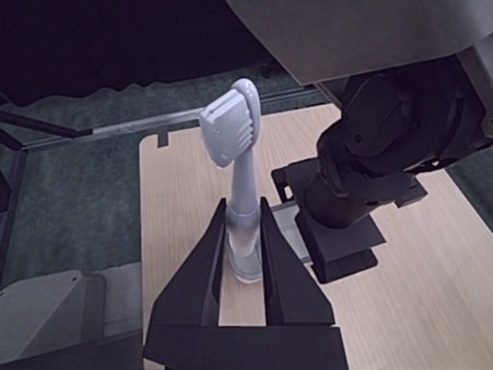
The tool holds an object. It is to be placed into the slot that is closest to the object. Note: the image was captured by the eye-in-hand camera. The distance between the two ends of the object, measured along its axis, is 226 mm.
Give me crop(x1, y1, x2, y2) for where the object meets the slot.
crop(190, 180, 290, 280)
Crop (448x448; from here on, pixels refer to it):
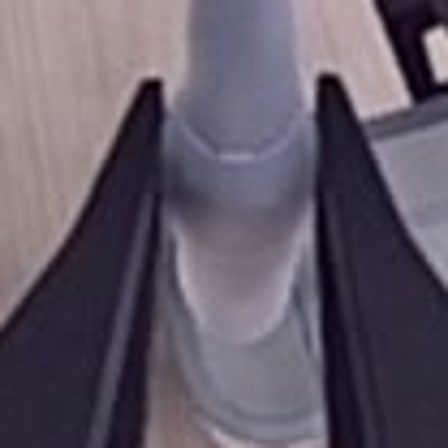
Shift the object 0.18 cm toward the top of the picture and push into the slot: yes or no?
No. Swing the object's back end 3° toward the top of the picture, pivoting on its lower end. Then make that move, and push it straight in.
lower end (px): (238, 295)
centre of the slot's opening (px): (239, 297)
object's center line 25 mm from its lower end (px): (238, 277)
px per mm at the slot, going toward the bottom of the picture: 3.8
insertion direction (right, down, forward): [0.00, 0.46, 0.89]
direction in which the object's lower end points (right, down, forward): [-0.01, 0.42, 0.91]
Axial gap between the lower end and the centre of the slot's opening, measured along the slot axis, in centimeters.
Unclear from nearly end-on: about 0.00 to 2.40 cm. A look from the side would settle it.
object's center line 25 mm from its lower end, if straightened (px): (237, 272)
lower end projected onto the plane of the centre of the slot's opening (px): (239, 304)
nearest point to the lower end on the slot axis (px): (239, 288)
